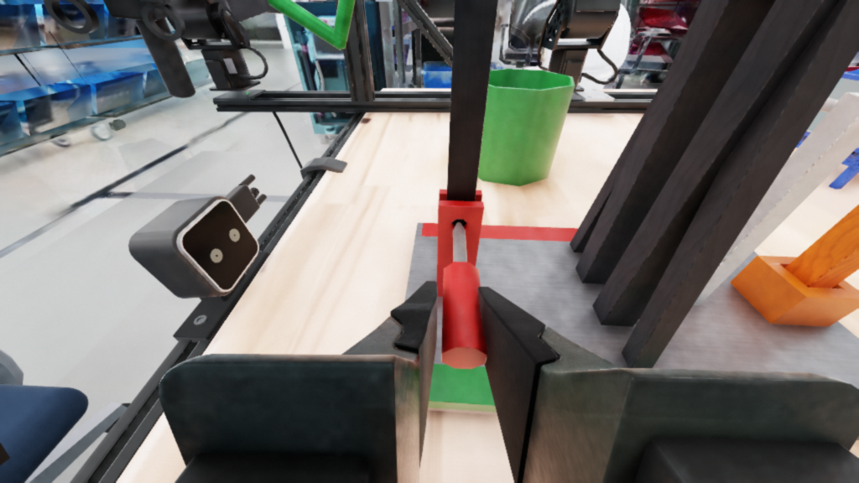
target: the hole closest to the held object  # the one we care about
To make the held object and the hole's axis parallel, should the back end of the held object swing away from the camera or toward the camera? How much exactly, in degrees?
Toward, 0.9 deg
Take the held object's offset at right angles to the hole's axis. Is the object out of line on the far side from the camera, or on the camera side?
On the camera side, 2.6 mm.
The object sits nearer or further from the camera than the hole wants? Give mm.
Nearer, 2.6 mm.
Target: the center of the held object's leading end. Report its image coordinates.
(458, 223)
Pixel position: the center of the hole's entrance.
(459, 226)
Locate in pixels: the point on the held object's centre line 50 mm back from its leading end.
(461, 308)
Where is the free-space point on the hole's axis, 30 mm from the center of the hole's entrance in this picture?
(460, 269)
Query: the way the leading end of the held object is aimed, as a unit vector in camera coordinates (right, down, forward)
[0.05, -0.66, 0.75]
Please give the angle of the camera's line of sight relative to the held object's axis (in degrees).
37.7 deg
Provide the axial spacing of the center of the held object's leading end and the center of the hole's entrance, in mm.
1.6 mm
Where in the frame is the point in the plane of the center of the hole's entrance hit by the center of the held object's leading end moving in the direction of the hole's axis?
(458, 222)
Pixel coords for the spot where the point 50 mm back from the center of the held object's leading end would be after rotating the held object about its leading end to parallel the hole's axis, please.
(460, 306)
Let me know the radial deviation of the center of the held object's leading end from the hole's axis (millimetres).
2.6 mm
